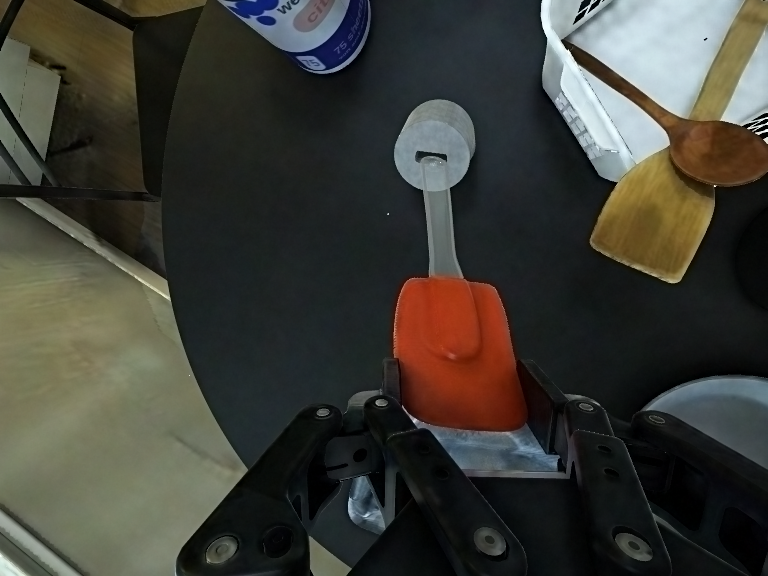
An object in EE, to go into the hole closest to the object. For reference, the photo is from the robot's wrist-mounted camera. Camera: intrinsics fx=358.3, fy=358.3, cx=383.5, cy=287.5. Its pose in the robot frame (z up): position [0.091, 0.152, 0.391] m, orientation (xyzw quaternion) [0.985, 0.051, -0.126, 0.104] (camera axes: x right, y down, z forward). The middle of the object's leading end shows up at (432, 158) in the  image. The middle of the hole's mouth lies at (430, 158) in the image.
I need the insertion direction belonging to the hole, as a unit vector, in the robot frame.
[0.00, 0.59, -0.81]
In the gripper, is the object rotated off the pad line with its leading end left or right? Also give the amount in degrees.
Right, 1.4 degrees
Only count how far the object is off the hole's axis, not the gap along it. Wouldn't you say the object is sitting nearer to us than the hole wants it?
Yes
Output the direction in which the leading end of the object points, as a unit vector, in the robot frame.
[-0.22, 0.51, -0.83]
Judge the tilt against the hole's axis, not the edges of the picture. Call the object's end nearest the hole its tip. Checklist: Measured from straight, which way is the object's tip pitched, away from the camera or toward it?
The tip is pitched 8.1° away from the camera.
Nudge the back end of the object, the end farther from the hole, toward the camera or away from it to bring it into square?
Away from it
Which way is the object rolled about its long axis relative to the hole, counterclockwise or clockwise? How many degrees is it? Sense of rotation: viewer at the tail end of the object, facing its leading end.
Clockwise, 2.9 degrees
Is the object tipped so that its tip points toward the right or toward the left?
Its tip points toward the left.
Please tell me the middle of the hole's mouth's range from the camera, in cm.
34.9 cm
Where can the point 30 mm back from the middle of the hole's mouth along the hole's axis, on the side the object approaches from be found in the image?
(424, 176)
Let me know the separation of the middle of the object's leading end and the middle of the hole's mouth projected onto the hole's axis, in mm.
3.1 mm
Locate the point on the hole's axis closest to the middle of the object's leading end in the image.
(430, 160)
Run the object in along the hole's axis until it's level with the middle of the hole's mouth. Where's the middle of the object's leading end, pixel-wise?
(432, 156)
